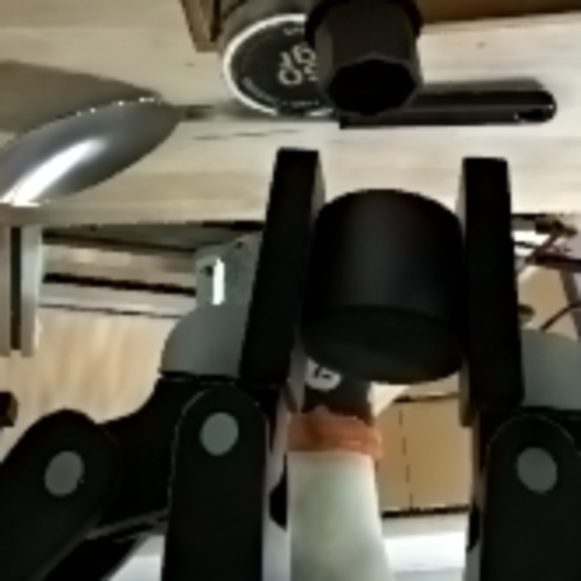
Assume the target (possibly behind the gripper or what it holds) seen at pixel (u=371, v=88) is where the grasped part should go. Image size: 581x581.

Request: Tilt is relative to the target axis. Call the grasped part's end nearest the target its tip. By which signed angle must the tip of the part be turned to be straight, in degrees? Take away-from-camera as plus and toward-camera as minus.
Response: -5°
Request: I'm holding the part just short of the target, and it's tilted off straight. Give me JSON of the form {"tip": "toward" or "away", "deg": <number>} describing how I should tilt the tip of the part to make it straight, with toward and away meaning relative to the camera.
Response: {"tip": "toward", "deg": 5}
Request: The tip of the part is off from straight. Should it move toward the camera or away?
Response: toward
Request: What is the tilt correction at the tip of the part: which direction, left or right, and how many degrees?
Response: Left, 9°
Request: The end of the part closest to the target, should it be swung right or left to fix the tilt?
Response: It should be swung left.
